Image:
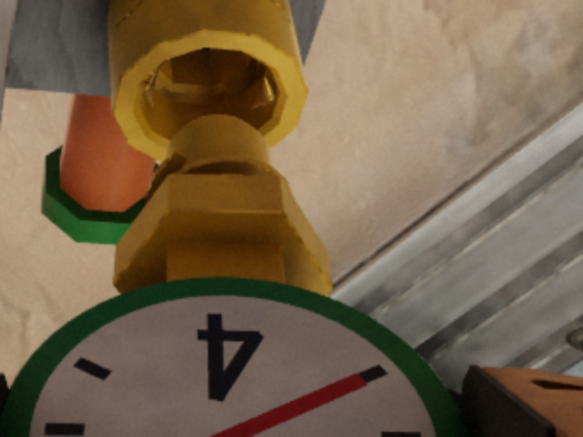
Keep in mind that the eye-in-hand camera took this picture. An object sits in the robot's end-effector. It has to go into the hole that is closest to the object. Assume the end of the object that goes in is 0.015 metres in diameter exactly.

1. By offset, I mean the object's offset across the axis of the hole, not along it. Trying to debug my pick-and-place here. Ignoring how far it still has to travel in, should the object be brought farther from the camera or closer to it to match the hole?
Farther
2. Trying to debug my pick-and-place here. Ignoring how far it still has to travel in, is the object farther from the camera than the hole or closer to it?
Closer
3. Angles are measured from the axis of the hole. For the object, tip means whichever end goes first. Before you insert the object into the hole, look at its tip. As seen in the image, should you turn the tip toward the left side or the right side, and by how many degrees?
The left side, 3.2 degrees
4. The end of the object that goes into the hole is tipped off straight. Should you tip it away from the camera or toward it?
toward
